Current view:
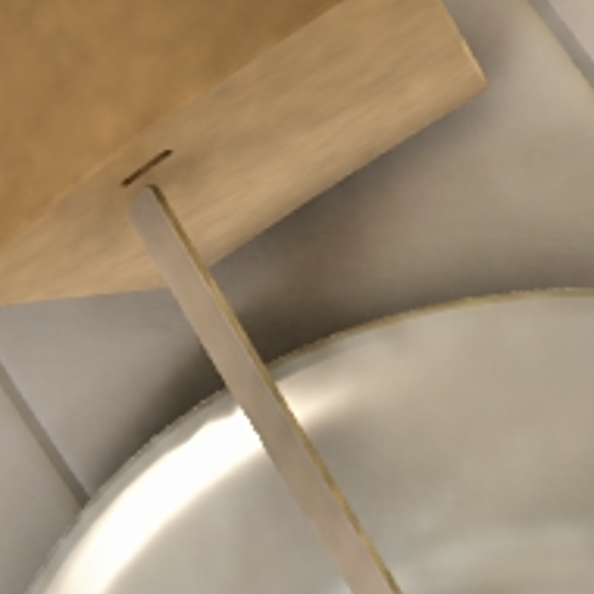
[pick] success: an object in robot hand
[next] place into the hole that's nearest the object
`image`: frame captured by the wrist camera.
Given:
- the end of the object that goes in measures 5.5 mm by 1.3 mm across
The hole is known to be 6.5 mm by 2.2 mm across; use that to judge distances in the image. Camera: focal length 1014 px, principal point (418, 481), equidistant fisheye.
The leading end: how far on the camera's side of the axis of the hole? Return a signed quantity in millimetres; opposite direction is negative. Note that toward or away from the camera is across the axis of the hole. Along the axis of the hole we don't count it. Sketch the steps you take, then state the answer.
Leading end at (140, 197), hole at (145, 168)
Gap along the axis ≈ 0.9 mm
Pushed straight in, it lands at (136, 190)
Its miss has a component of 14.0 px away from the camera
Scale that way ≈ 2.71 px/mm
Offset = 14.0 / 2.71 = 5.2 mm
So: -5.2
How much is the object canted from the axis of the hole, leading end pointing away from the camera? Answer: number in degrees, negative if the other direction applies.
6
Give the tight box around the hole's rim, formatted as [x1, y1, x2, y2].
[116, 149, 174, 187]
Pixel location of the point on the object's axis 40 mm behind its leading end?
(332, 524)
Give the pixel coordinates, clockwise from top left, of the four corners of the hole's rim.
(116, 186), (166, 149), (174, 151), (125, 187)
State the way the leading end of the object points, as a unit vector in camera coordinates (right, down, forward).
[-0.52, -0.86, 0.01]
